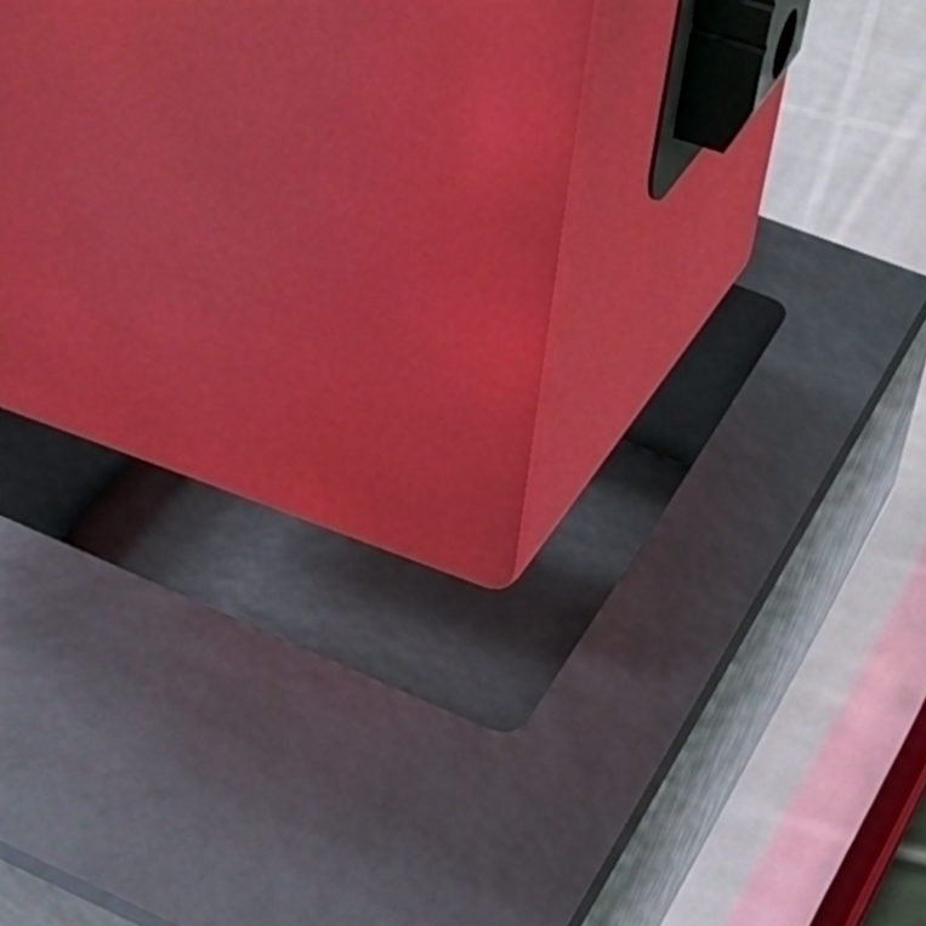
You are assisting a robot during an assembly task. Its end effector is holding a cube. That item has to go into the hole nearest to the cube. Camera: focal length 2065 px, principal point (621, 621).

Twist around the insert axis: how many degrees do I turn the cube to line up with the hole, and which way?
3°, clockwise
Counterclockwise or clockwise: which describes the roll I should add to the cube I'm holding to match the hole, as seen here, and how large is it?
Clockwise, 3°.
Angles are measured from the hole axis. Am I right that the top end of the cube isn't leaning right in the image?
No
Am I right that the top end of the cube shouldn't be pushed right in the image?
Yes
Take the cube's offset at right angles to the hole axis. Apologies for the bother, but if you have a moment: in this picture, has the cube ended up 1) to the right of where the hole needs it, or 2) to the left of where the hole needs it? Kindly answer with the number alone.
2
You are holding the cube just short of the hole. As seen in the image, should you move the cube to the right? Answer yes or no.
Yes
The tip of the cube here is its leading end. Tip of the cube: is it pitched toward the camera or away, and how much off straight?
Toward, 9°
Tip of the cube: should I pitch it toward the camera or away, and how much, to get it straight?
Away, 9°
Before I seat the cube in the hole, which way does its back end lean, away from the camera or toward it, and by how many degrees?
Away from the camera, by 9 degrees.
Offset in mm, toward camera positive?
6 mm
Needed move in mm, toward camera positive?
-6 mm
